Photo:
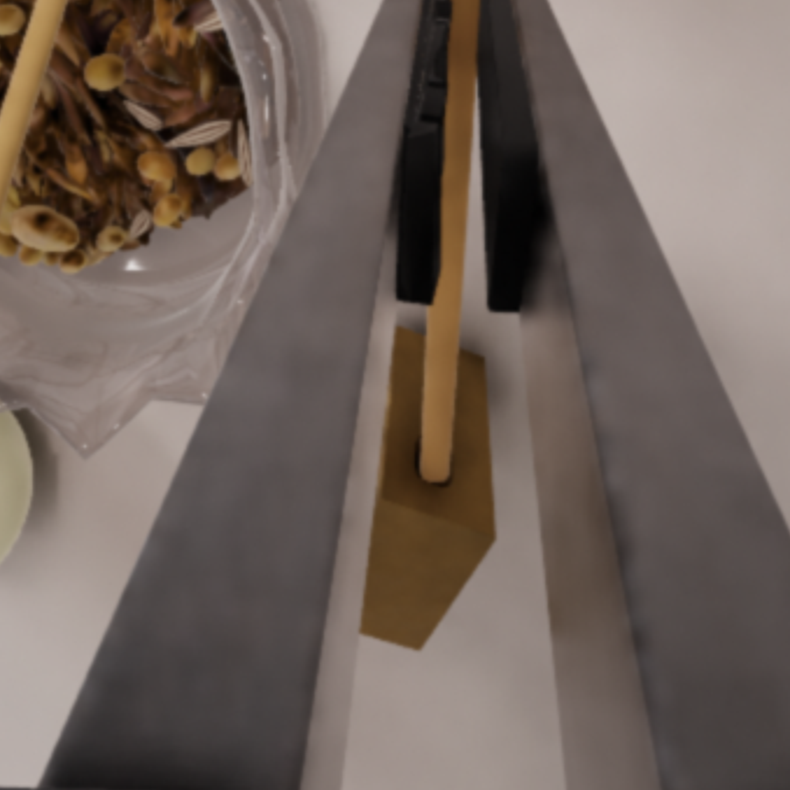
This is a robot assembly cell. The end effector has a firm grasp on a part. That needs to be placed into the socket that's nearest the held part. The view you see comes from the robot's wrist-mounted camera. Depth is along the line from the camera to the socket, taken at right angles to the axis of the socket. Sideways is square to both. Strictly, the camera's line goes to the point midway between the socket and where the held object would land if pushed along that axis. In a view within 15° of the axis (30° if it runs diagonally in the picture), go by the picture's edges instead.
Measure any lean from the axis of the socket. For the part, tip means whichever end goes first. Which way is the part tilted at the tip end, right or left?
Right
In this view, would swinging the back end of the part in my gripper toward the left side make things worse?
Yes
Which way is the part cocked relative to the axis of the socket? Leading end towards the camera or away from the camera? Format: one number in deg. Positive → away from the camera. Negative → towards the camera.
16
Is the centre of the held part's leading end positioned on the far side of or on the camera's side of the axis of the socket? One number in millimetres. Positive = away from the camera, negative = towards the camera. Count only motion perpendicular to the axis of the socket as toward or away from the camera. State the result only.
-2.7
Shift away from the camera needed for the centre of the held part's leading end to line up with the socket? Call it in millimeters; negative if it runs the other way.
2.7
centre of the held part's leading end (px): (434, 466)
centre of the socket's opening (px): (434, 460)
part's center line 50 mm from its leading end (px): (443, 314)
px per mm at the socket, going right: 4.6
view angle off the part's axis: 28°
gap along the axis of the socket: 2.0 mm
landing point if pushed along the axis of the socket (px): (431, 472)
